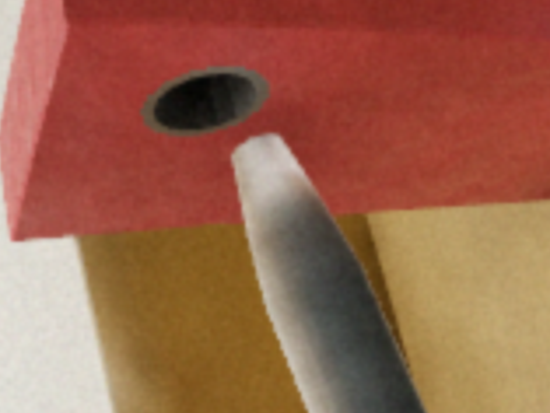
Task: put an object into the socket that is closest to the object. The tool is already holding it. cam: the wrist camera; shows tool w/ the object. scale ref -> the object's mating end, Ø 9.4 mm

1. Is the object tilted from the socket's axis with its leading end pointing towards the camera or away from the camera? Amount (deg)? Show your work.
Leading end at [256, 148]
20 mm back along its center line: [325, 312]
If it were straight, that would be at [301, 320]
The difference has a component of 0.3 px away from the camera
At about 2.51 px/mm, that's 0.3 / 2.51 = 0.1 mm
Its rear end leans asin(0.1 / 20) = 0° that way
Answer: 0°
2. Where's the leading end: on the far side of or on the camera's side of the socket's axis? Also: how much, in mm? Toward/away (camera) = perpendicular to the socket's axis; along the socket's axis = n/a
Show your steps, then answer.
Leading end at [256, 148], socket at [205, 103]
Gap along the axis ≈ 3.3 mm
Pushed straight in, it lands at [249, 122]
Its miss has a component of 29.8 px away from the camera
Scale that way ≈ 4.43 px/mm
Offset = 29.8 / 4.43 = 6.7 mm
Answer: Far side, 6.7 mm
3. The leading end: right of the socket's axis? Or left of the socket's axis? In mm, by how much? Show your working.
Leading end at [256, 148], socket at [205, 103]
Gap along the axis ≈ 3.3 mm
Pushed straight in, it lands at [249, 122]
Its miss has a component of 38.3 px right
Scale that way ≈ 9.3 px/mm
Offset = 38.3 / 9.3 = 4.1 mm
Answer: Right, 4.1 mm
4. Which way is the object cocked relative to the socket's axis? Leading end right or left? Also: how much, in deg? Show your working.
Leading end at [256, 148]
20 mm back along its center line: [325, 312]
If it were straight, that would be at [301, 320]
The difference has a component of 24.5 px right
At about 9.76 px/mm, that's 24.5 / 9.76 = 2.5 mm
Its rear end leans asin(2.5 / 20) = 7° that way, so its leading end points left
Answer: Left, 7°
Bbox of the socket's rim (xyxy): [153, 73, 257, 130]
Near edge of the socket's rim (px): [198, 76]
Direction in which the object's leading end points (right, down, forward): [-0.39, -0.88, 0.26]
